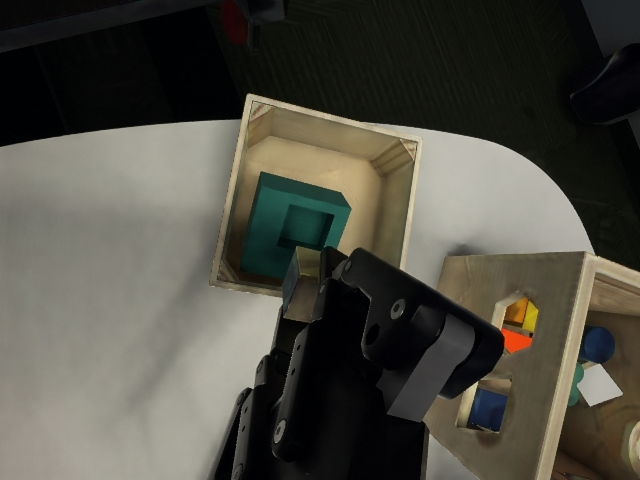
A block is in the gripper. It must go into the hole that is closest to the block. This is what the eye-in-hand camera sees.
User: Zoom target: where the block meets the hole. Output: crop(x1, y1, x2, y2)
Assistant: crop(250, 160, 400, 310)
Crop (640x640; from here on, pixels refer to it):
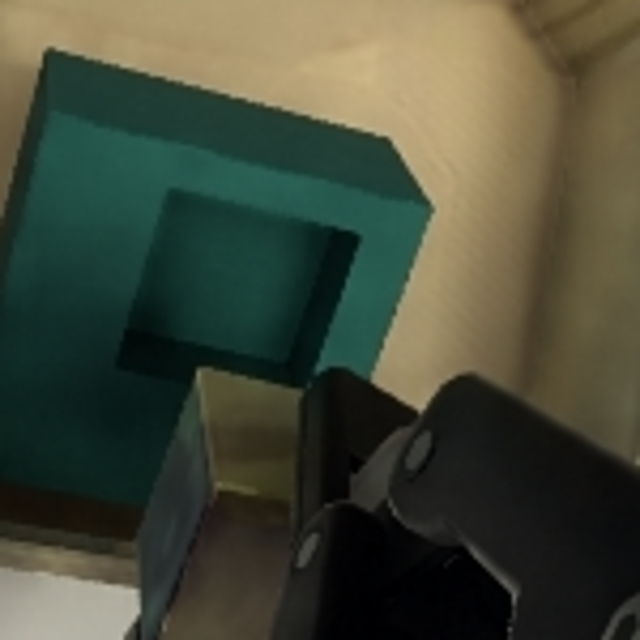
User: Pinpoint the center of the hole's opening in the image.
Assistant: (237, 302)
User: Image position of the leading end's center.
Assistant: (268, 478)
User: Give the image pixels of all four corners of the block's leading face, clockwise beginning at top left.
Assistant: (198, 363), (405, 414), (331, 584), (133, 542)
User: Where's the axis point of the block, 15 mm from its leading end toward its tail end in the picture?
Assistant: (281, 544)
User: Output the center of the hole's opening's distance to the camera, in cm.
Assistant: 24.5 cm
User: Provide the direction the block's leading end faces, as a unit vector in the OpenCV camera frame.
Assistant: [-0.13, -0.48, 0.87]
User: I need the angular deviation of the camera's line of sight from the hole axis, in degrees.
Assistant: 25.7°
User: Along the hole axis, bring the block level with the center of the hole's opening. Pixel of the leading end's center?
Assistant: (228, 332)
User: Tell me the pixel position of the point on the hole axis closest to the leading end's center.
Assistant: (279, 444)
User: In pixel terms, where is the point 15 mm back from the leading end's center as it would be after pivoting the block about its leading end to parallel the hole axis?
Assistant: (284, 540)
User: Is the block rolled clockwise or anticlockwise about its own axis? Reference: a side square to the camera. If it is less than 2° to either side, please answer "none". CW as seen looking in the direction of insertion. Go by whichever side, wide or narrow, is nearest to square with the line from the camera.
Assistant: clockwise
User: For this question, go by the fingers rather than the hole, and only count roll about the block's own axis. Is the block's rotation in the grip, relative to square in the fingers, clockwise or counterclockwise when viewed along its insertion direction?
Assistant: Counterclockwise
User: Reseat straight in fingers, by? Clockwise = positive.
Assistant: +13.2°
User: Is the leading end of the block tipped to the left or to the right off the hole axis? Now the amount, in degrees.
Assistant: right, 2.3°
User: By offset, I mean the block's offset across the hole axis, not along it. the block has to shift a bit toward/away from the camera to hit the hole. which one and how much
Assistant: toward, 4.8 mm
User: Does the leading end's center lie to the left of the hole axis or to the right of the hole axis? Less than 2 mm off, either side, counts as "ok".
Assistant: left
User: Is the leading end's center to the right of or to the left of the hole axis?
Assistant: left
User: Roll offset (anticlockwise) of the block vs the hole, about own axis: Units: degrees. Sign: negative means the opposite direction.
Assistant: -1.5
